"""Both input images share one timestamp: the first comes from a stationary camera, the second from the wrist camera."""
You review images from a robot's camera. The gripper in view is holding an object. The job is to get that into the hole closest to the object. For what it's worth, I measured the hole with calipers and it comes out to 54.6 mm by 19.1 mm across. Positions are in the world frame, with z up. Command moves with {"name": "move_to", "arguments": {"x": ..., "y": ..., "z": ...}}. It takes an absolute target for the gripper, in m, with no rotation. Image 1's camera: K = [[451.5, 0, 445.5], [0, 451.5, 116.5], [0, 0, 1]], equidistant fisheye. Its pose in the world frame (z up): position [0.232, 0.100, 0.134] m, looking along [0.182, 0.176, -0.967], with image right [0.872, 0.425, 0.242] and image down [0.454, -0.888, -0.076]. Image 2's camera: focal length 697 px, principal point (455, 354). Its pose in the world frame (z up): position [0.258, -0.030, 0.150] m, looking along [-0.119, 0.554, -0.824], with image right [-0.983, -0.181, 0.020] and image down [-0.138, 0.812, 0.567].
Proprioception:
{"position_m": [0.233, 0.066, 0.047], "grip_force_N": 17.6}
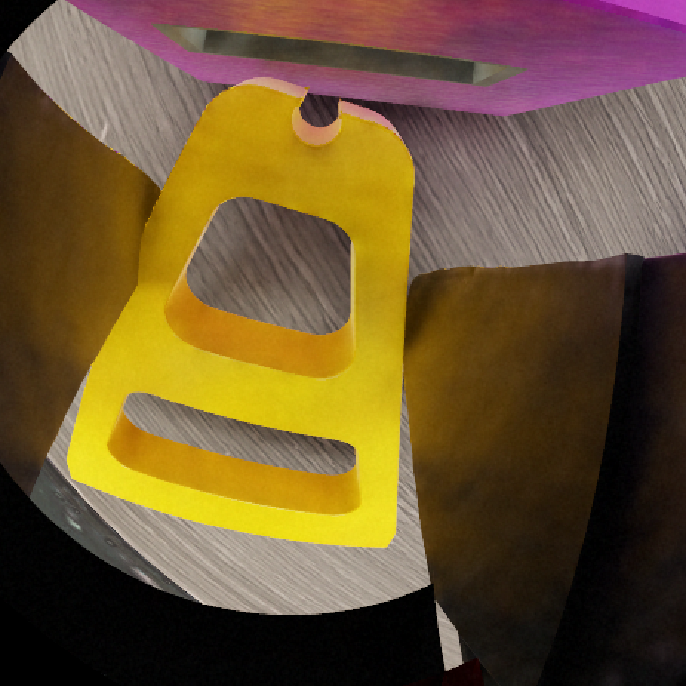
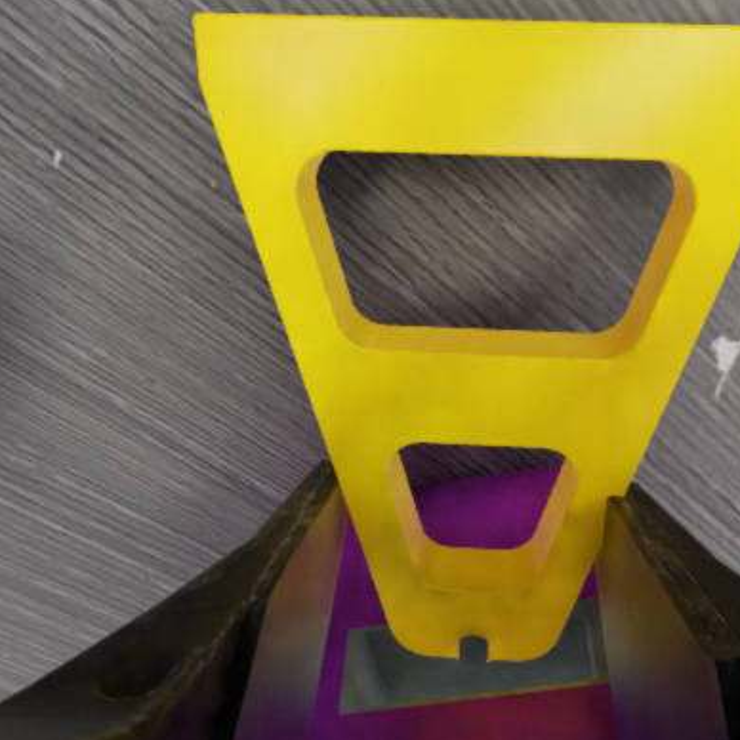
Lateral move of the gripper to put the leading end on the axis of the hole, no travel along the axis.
{"name": "move_to", "arguments": {"x": 0.234, "y": 0.067, "z": 0.047}}

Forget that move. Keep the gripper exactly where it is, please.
{"name": "move_to", "arguments": {"x": 0.233, "y": 0.066, "z": 0.047}}

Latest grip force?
17.6 N
